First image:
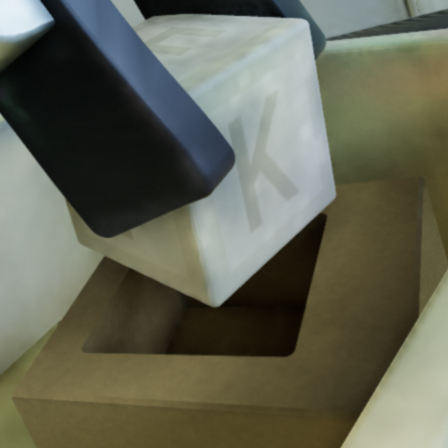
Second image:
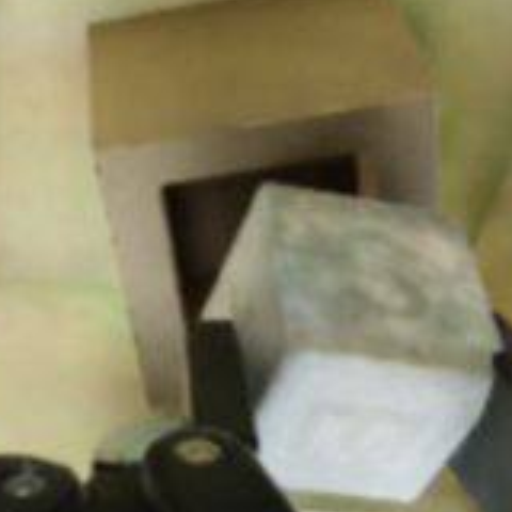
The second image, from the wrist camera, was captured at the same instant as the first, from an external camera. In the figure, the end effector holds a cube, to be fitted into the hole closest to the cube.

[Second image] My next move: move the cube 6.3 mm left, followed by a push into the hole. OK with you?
No. Tilt the cube's rear end 2° right and 8° closer to the camera, pivoting on its leading end. Turn it 24° counterclockwise, as seen from its rear end. Then make that move, and slide it straight in.
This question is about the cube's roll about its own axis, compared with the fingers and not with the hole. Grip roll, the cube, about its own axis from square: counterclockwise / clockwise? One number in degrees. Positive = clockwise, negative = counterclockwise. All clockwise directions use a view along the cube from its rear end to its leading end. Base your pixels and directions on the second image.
14
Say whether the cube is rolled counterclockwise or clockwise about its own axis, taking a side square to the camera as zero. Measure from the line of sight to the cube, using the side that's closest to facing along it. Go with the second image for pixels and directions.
Clockwise
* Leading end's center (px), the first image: (204, 222)
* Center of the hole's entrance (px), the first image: (209, 279)
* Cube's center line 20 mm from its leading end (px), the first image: (177, 110)
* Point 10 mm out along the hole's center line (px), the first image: (187, 224)
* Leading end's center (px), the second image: (323, 268)
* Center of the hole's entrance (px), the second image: (275, 253)
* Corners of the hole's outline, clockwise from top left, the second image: (156, 185), (376, 148), (383, 314), (186, 345)
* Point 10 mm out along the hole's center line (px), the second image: (284, 294)
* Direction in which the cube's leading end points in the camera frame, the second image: [-0.03, -0.75, 0.66]
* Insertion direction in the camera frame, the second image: [-0.03, -0.65, 0.76]
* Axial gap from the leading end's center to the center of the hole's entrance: 6.1 mm
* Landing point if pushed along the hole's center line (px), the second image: (316, 243)
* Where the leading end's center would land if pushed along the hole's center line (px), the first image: (216, 254)
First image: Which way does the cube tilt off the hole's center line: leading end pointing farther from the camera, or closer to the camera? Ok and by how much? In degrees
5° farther
